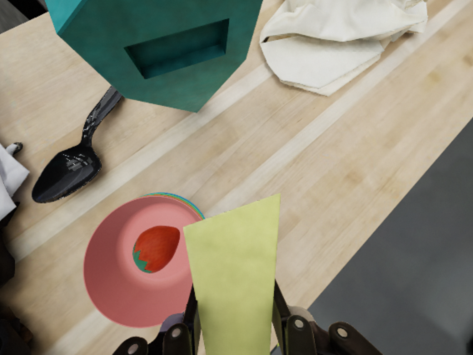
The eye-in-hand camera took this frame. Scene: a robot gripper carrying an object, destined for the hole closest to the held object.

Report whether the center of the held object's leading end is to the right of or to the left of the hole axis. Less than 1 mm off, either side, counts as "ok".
left

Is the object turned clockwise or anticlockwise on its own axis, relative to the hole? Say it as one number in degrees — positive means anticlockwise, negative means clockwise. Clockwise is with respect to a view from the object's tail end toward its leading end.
+2

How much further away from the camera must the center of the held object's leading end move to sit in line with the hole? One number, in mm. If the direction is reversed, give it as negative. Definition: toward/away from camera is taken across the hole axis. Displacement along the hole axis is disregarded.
-16.2

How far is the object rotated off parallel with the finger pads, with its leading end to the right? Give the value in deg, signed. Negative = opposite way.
-15

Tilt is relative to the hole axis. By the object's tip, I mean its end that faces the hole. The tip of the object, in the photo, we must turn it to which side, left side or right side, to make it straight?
left

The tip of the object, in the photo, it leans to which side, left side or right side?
right

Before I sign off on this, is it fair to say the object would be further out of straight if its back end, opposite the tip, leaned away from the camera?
No

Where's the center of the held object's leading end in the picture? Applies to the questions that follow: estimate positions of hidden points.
(232, 210)

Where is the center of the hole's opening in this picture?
(183, 51)

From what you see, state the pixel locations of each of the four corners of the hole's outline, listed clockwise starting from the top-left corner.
(123, 47), (229, 18), (225, 54), (144, 79)

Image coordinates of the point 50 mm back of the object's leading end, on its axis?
(254, 277)

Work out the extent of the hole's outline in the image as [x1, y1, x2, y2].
[123, 18, 229, 79]

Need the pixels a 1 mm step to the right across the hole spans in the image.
1.2

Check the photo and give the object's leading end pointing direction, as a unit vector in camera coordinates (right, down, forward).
[-0.32, -0.89, 0.32]

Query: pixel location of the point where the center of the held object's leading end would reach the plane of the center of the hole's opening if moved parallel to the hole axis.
(174, 69)

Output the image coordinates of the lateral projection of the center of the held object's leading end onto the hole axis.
(248, 208)
